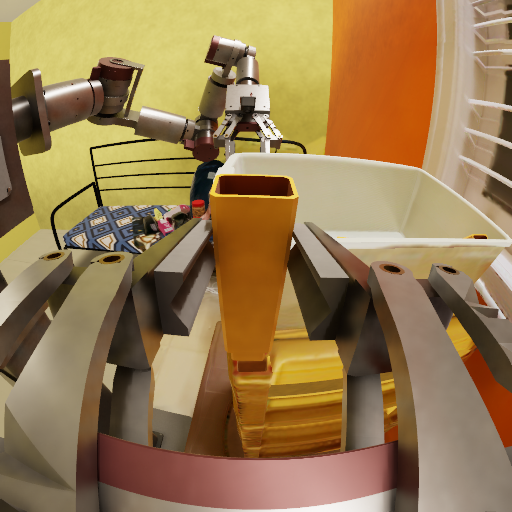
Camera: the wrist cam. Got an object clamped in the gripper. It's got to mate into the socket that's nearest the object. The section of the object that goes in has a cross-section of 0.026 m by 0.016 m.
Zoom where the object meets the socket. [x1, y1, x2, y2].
[150, 230, 340, 420]
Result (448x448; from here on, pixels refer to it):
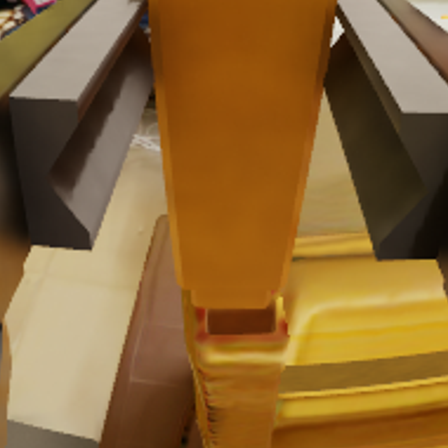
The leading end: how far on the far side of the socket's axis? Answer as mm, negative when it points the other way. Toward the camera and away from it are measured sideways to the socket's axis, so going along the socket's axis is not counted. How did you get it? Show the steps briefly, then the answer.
Leading end at (230, 287), socket at (241, 316)
Gap along the axis ≈ 30.1 mm
Pushed straight in, it lands at (231, 330)
Its miss has a component of 14.4 px toward the camera
Scale that way ≈ 2.18 px/mm
Offset = 14.4 / 2.18 = 6.6 mm
Final answer: -6.6
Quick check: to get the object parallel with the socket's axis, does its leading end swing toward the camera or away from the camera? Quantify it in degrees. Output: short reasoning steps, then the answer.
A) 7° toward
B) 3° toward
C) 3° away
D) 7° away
Leading end at (230, 287)
50 mm back along its center line: (233, 205)
If it were straight, that would be at (230, 188)
The difference has a component of 16.5 px toward the camera
At about 2.63 px/mm, that's 16.5 / 2.63 = 6.3 mm
Its back end leans asin(6.3 / 50) = 7° that way, so its leading end points away from the camera
Final answer: A
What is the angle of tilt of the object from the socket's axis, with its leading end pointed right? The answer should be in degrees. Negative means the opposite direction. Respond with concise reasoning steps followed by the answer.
Leading end at (230, 287)
50 mm back along its center line: (233, 205)
If it were straight, that would be at (230, 188)
The difference has a component of 3.8 px right
At about 3.61 px/mm, that's 3.8 / 3.61 = 1.1 mm
Its back end leans asin(1.1 / 50) = 1° that way, so its leading end points left
Final answer: -1
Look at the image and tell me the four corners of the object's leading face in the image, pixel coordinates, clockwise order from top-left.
(193, 266), (268, 267), (269, 308), (191, 307)
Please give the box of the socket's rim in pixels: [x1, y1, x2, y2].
[205, 296, 277, 335]
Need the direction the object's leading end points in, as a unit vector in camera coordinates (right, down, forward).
[-0.04, 0.75, 0.66]
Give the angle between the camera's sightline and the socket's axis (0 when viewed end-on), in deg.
31°
